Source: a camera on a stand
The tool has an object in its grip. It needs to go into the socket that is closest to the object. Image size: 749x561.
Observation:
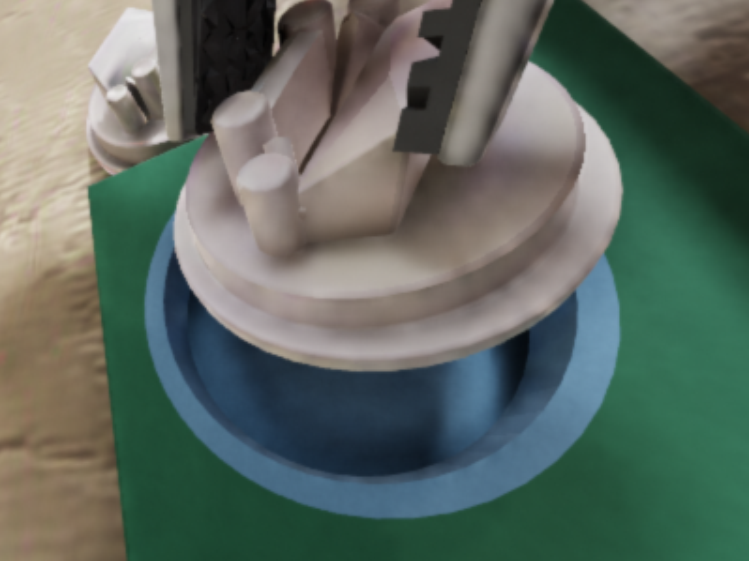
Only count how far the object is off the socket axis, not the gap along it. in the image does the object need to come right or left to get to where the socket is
left

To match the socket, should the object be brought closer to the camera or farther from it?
Closer

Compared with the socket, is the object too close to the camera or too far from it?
Too far

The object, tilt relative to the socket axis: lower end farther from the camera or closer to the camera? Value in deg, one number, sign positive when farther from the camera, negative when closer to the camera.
-9

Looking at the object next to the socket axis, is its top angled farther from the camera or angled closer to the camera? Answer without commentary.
Farther
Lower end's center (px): (347, 198)
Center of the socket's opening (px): (331, 278)
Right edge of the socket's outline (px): (575, 287)
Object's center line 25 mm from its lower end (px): (338, 76)
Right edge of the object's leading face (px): (601, 174)
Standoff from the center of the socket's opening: 10 mm
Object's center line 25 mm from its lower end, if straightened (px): (354, 93)
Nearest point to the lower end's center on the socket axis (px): (331, 258)
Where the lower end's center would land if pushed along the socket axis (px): (345, 223)
